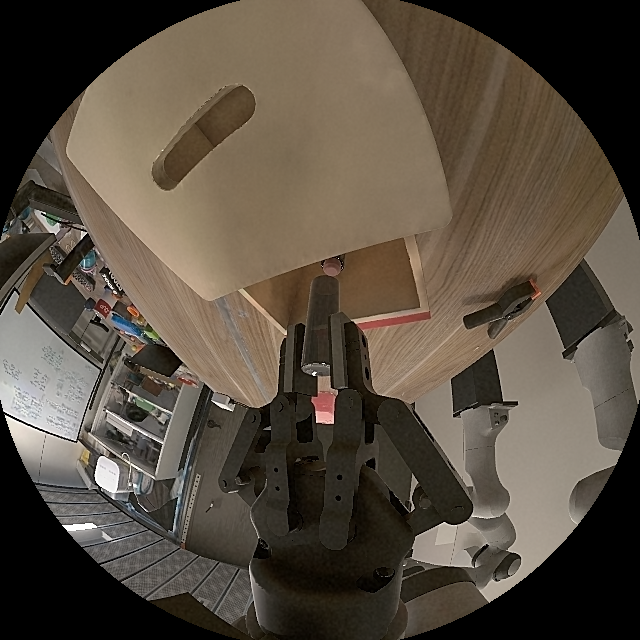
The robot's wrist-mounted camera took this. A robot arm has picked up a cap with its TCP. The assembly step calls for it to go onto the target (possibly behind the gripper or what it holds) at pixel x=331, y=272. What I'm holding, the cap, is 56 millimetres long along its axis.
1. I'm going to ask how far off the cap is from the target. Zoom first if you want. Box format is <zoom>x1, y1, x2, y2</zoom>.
<zoom>280, 250, 380, 350</zoom>
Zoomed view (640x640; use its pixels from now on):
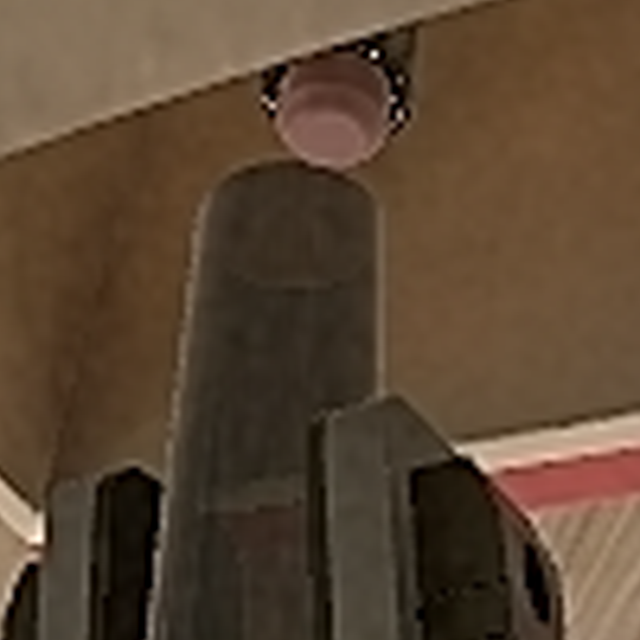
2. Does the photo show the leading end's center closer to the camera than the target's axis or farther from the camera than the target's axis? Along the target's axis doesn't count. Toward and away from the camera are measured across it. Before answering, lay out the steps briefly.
Leading end at (291,229), target at (328,140)
Gap along the axis ≈ 9.8 mm
Pushed straight on, it lands at (304,161)
Its miss has a component of 24.7 px farther from the camera
Scale that way ≈ 7.12 px/mm
Offset = 24.7 / 7.12 = 3.5 mm
Final answer: Farther
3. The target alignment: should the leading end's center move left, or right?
Right
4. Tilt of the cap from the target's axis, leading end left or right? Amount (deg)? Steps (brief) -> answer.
Leading end at (291,229)
30 mm back along its center line: (273,484)
If it were straight, that would be at (244,480)
The difference has a component of 28.9 px right
At about 11.7 px/mm, that's 28.9 / 11.7 = 2.5 mm
Its tail end leans asin(2.5 / 30) = 5° that way, so its leading end points left
Final answer: Left, 5 degrees
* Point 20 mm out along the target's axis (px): (302,286)
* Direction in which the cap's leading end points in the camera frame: [0.07, -0.82, 0.57]
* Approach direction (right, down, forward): [0.15, -0.81, 0.57]
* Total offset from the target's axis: 4.0 mm
